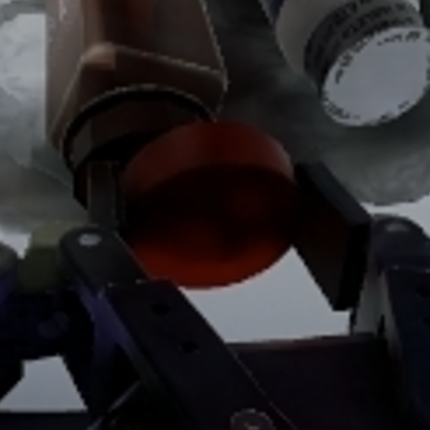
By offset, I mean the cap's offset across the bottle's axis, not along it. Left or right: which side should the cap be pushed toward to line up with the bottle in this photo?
left

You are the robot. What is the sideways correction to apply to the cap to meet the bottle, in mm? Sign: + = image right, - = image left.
-14.7 mm

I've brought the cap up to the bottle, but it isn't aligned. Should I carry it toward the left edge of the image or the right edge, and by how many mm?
The left edge, 14.7 mm

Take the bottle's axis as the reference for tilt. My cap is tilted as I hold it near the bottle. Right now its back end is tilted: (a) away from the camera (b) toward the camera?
b
